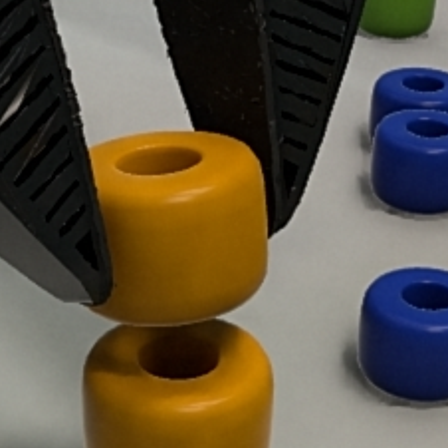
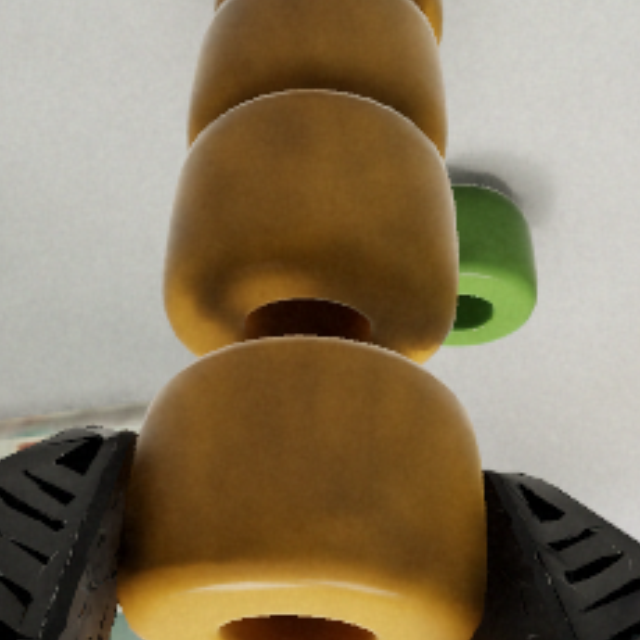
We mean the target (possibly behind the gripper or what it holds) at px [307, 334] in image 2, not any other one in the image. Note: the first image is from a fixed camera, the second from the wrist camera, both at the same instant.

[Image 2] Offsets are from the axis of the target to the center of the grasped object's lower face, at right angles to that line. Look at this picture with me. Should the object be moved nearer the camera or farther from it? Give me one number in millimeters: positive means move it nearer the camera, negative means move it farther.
-2 mm

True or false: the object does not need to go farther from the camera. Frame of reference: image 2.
False

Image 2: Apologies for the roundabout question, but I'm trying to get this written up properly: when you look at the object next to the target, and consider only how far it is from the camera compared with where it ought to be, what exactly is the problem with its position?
It's too close to the camera

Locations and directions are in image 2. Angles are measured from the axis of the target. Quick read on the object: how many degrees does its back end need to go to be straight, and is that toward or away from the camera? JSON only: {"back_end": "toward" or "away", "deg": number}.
{"back_end": "away", "deg": 8.0}

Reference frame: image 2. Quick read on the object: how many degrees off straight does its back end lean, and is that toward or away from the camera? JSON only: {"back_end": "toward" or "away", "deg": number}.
{"back_end": "toward", "deg": 8.0}

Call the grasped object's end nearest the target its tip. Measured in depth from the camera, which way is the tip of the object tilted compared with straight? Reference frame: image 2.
Away from the camera

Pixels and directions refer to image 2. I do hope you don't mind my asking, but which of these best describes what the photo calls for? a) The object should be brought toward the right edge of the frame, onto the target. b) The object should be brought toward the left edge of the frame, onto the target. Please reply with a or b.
b

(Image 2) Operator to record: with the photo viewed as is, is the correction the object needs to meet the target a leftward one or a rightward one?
Leftward
